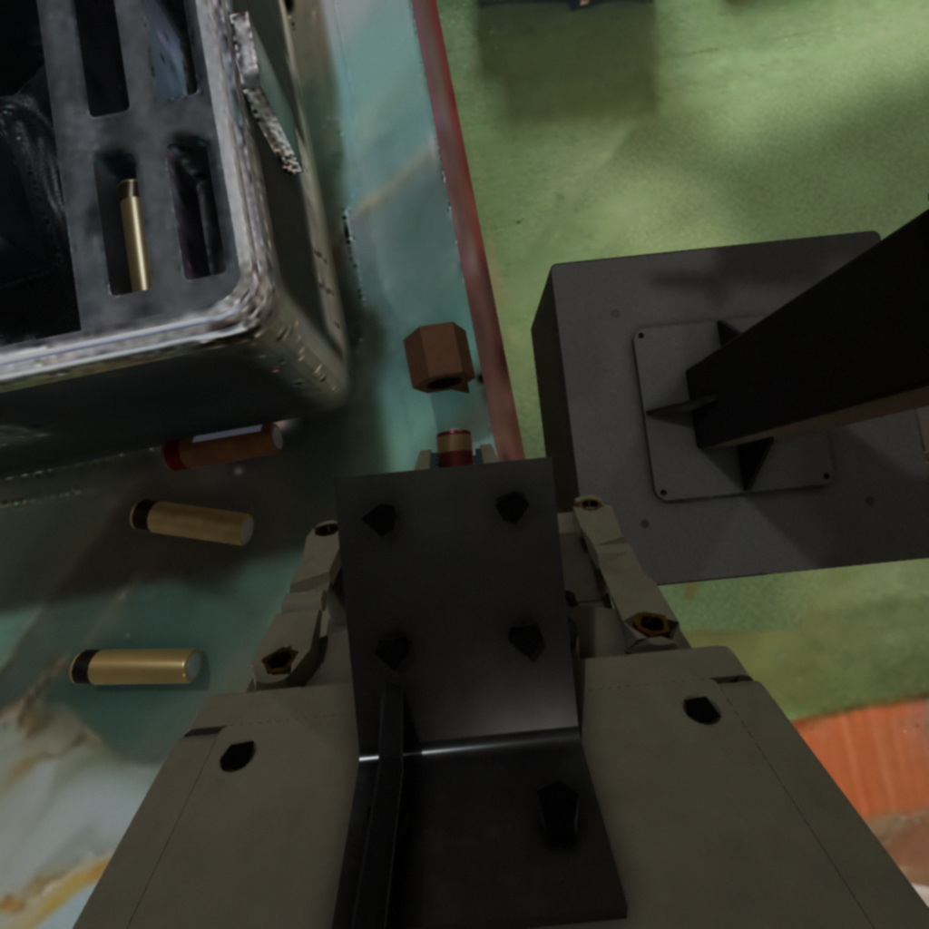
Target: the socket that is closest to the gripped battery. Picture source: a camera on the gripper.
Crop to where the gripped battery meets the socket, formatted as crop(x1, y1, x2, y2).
crop(360, 370, 520, 530)
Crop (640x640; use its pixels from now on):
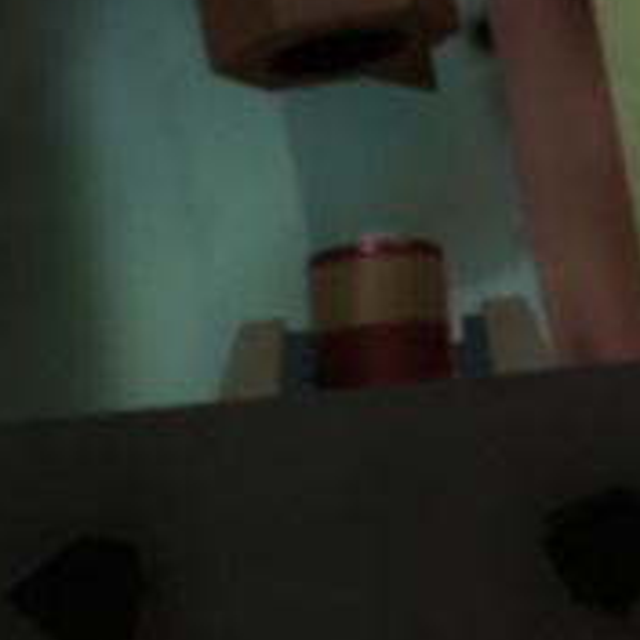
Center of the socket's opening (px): [337, 52]
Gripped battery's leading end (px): [372, 236]
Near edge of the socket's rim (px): [333, 32]
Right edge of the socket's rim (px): [408, 38]
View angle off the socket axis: 74.2°
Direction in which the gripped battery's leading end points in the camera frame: [-0.09, -0.99, 0.09]
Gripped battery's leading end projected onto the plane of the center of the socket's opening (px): [334, 44]
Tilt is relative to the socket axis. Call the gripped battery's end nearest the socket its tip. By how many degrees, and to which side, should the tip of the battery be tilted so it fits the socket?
5.9° to the left
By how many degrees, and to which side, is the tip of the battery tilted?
5.9° to the right
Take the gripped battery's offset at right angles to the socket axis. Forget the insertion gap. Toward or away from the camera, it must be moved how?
Away from the camera
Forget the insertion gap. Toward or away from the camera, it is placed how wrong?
Too much toward the camera
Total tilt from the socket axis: 5.9°
